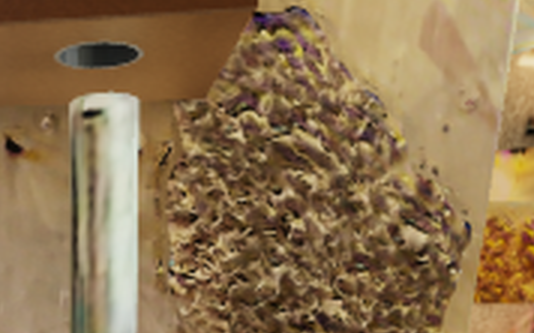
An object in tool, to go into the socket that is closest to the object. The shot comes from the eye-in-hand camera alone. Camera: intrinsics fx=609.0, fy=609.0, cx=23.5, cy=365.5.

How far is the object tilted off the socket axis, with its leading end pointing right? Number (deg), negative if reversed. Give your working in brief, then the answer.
Leading end at (104, 103)
50 mm back along its center line: (103, 297)
If it were straight, that would be at (100, 297)
The difference has a component of 2.6 px right
At about 3.71 px/mm, that's 2.6 / 3.71 = 0.7 mm
Its back end leans asin(0.7 / 50) = 1° that way, so its leading end points left
=> -1
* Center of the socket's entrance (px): (98, 56)
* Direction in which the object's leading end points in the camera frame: [-0.01, -0.99, -0.12]
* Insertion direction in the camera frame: [0.00, -0.98, -0.19]
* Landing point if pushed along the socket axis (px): (105, 56)
